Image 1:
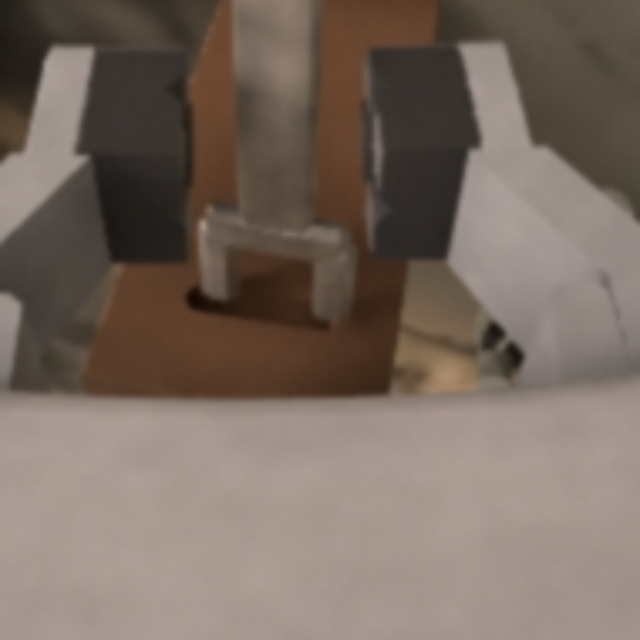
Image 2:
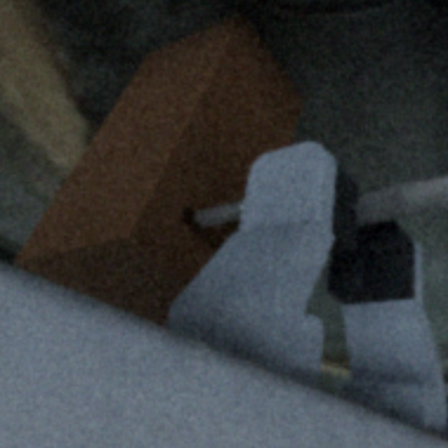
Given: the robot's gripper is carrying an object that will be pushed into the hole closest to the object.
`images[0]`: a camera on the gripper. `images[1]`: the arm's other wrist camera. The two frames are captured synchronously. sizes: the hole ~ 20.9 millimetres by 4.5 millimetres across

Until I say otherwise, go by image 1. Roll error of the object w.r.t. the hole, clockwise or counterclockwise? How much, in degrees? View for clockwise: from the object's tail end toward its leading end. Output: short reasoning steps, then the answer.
Across its leading end, its midline runs from (204, 290) to (349, 318)
Matched to the hole, that would run from (203, 292) to (350, 315)
So it's rolled about 2° clockwise
Answer: Clockwise, 2°

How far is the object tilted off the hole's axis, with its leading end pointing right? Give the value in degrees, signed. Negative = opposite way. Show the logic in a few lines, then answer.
Leading end at (276, 304)
50 mm back along its center line: (276, 25)
If it were straight, that would be at (271, 28)
The difference has a component of 5.7 px right
At about 9.91 px/mm, that's 5.7 / 9.91 = 0.6 mm
Its tail end leans asin(0.6 / 50) = 1° that way, so its leading end points left
Answer: -1

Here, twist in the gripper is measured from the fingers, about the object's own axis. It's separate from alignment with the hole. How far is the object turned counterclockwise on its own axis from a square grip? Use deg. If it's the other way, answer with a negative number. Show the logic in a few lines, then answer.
Across its leading end, its midline runs from (204, 290) to (349, 318)
Square in the fingers, that would run from (201, 304) to (350, 303)
So it's rolled about 14° clockwise
Answer: -14

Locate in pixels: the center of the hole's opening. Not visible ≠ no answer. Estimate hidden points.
(261, 307)

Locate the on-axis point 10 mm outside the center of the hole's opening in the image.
(260, 265)

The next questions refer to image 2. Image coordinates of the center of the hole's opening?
(208, 235)

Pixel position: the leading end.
(215, 238)

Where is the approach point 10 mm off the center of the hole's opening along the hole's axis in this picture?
(238, 229)

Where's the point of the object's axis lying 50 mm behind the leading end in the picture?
(393, 202)

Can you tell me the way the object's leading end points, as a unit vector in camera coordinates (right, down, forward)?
[-0.84, 0.20, 0.50]

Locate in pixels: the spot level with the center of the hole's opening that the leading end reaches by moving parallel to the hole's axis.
(213, 238)

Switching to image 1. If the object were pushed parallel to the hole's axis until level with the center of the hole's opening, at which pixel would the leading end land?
(276, 307)
